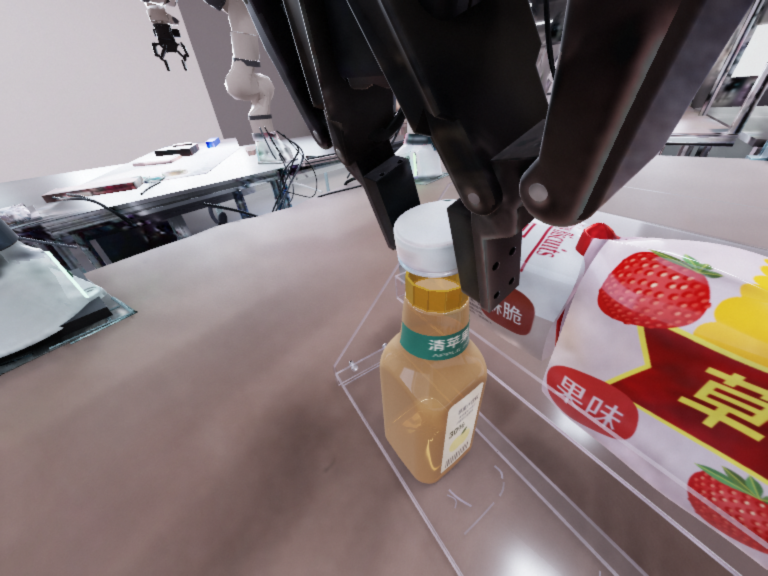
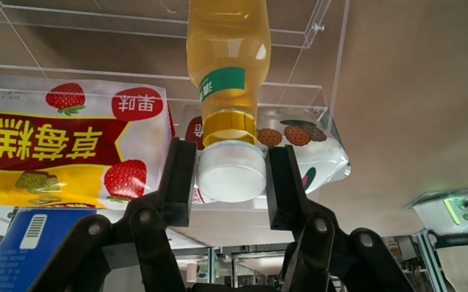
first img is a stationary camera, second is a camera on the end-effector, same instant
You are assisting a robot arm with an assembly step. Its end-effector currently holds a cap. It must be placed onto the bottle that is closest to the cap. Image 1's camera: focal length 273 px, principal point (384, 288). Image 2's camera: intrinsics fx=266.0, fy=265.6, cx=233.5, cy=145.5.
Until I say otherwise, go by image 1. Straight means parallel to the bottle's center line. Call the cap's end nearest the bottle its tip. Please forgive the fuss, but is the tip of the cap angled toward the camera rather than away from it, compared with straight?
No
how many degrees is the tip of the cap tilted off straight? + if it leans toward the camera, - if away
-10°
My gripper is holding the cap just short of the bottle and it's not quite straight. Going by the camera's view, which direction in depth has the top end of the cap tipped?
Toward the camera
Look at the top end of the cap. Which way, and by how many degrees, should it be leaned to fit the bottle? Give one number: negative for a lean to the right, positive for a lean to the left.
-6°
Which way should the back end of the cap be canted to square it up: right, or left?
It should be canted right.
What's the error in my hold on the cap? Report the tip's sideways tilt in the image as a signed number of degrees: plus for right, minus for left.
6°
